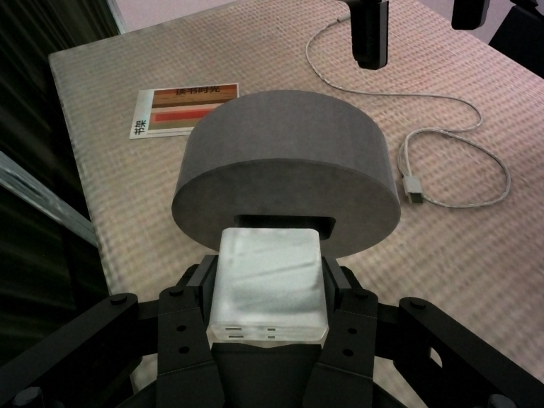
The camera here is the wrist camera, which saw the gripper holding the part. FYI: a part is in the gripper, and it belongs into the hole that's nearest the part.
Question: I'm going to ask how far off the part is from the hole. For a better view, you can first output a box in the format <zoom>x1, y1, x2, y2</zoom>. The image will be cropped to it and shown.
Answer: <zoom>140, 110, 390, 360</zoom>
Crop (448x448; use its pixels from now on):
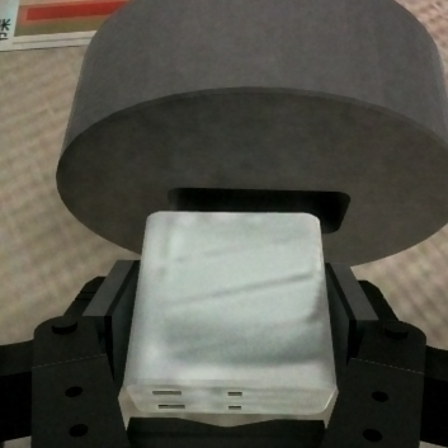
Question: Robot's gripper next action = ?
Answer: Swing the part's back end 9° to the far side, pivoting on its leading end. Shift the part 7.6 mm right and 3.1 mm to the far side. Then push it straight in.
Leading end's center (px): x=233, y=234
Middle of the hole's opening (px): x=257, y=212
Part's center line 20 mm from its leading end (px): x=232, y=293
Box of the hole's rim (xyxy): [164, 186, 354, 234]
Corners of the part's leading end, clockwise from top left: x=145, y=208, x=321, y=210, x=310, y=256, x=156, y=254
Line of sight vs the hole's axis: 65°
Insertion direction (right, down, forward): [0.04, -0.86, 0.50]
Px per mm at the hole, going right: 3.0
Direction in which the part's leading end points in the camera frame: [0.01, -0.78, 0.63]
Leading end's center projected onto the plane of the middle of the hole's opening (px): x=234, y=207
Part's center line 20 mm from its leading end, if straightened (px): x=230, y=296
